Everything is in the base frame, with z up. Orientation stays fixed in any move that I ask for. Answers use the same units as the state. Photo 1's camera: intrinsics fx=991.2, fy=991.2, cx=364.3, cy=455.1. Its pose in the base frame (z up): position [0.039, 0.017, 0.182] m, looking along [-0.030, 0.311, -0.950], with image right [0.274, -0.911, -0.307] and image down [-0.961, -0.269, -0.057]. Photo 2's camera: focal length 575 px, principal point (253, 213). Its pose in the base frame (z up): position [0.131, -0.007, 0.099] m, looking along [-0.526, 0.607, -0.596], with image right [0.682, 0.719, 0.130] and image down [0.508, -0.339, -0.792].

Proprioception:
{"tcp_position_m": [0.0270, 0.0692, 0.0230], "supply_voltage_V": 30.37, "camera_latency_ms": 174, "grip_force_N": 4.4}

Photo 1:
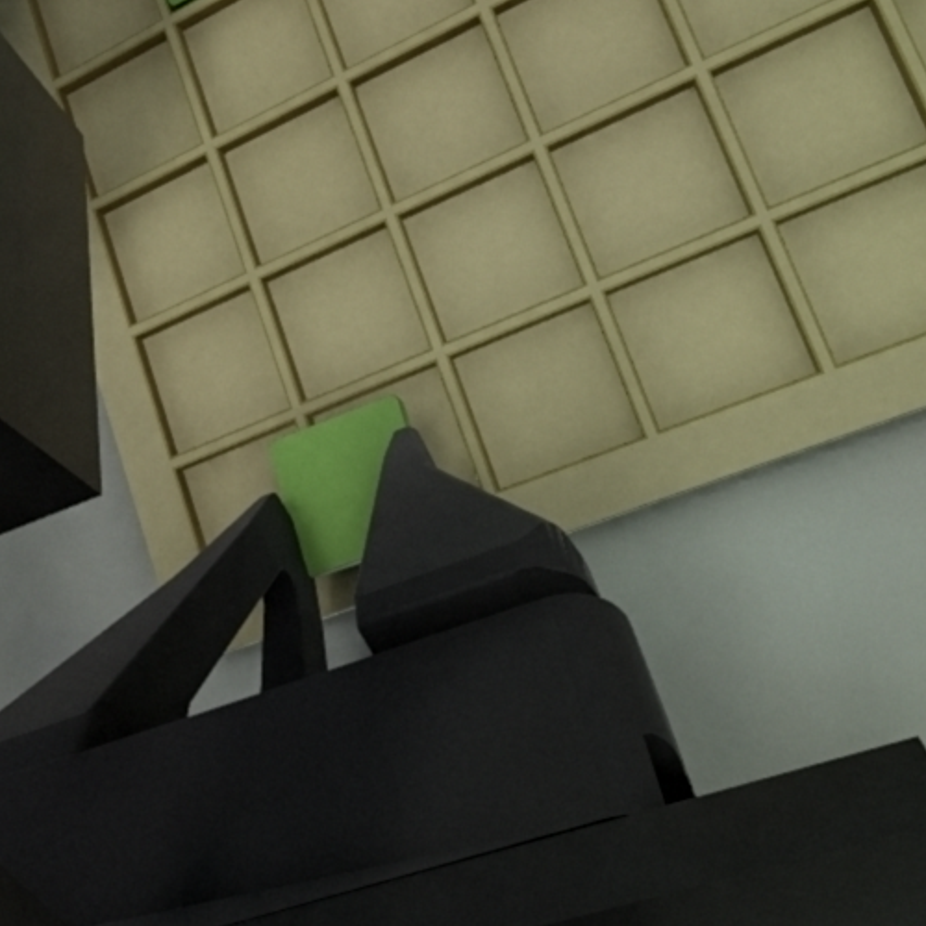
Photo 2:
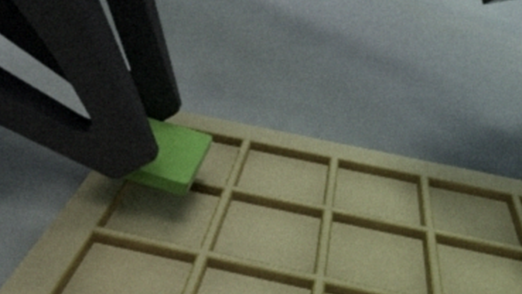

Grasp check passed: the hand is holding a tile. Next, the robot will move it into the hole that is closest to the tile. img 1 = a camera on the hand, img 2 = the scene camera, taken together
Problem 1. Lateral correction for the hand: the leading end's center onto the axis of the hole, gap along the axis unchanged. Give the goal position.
[0.0341, 0.0682, 0.0230]
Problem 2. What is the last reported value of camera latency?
174 ms
